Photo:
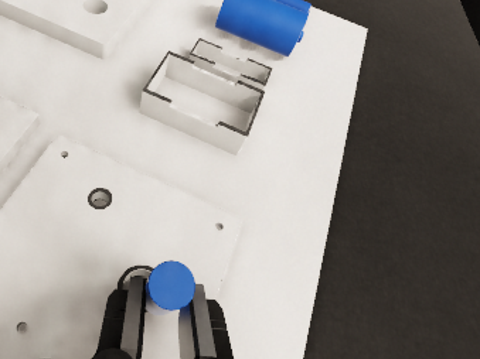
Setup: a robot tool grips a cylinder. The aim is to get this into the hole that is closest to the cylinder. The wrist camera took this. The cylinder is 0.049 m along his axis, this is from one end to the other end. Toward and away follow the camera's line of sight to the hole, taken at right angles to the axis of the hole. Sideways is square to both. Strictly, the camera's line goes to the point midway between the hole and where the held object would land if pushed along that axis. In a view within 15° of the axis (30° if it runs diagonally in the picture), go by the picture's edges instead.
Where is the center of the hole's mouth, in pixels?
(141, 288)
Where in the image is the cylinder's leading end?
(159, 296)
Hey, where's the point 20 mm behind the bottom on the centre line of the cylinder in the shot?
(163, 292)
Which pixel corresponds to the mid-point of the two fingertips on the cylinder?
(163, 311)
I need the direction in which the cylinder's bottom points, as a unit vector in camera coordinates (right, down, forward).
[-0.10, 0.40, 0.91]
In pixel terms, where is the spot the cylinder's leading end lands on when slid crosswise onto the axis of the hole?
(142, 286)
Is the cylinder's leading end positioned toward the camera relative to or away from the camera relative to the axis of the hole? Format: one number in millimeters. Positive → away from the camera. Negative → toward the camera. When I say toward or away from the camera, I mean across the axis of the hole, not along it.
-0.7
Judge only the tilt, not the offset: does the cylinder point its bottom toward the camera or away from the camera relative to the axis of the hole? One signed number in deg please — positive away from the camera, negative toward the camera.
10
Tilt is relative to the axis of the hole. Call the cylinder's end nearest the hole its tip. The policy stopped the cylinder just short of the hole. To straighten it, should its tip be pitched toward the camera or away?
Its tip should be pitched toward the camera.
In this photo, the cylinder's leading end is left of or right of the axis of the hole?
Right
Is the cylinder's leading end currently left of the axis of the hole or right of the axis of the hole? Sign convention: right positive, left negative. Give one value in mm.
8.6
